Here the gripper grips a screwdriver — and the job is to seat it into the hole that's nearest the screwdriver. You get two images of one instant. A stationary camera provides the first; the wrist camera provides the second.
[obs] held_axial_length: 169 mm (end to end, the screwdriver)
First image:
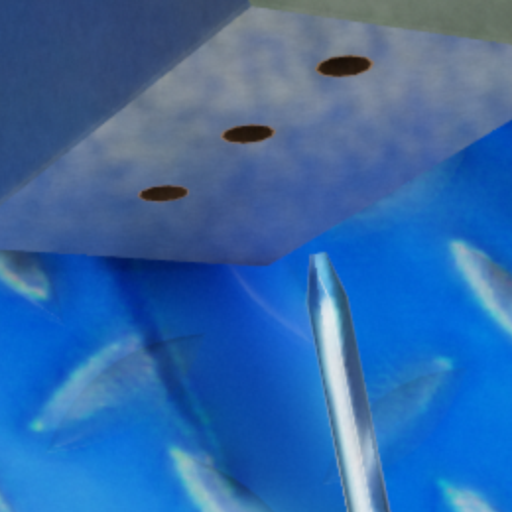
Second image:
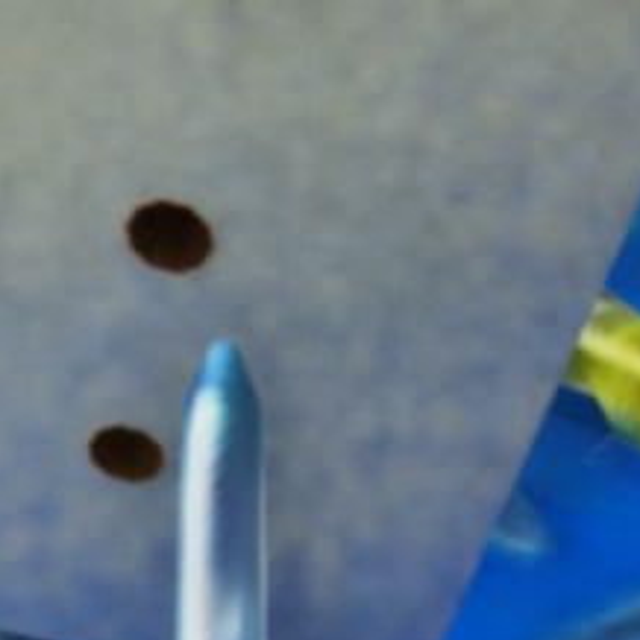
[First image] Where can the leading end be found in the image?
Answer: (317, 253)
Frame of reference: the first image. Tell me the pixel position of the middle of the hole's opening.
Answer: (248, 134)
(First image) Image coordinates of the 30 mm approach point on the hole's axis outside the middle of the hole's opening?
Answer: (274, 341)
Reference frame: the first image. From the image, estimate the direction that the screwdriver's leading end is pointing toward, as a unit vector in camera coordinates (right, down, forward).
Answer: [-0.20, -0.98, 0.08]
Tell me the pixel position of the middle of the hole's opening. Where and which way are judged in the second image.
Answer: (169, 237)
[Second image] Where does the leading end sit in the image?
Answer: (223, 350)
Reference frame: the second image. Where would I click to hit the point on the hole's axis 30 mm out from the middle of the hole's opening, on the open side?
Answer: (100, 458)
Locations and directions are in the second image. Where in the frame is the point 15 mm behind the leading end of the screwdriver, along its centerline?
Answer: (222, 501)
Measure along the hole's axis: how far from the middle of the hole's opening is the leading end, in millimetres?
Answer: 18 mm
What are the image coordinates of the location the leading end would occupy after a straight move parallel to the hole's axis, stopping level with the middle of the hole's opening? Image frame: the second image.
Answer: (254, 224)
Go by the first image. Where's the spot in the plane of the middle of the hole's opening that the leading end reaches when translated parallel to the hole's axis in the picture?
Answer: (301, 130)
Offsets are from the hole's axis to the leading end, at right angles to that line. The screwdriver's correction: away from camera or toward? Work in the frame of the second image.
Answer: Away from the camera.
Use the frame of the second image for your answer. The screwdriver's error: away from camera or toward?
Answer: Toward the camera.
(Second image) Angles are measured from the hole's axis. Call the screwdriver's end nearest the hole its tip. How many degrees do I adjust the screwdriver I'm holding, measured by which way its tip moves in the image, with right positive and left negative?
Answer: 10°
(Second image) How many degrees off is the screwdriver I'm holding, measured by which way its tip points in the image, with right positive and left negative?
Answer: -10°
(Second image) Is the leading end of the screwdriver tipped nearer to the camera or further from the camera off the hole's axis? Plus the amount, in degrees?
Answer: 7° nearer
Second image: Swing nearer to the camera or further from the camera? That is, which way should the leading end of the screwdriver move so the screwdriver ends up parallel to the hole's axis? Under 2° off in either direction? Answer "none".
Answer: Further
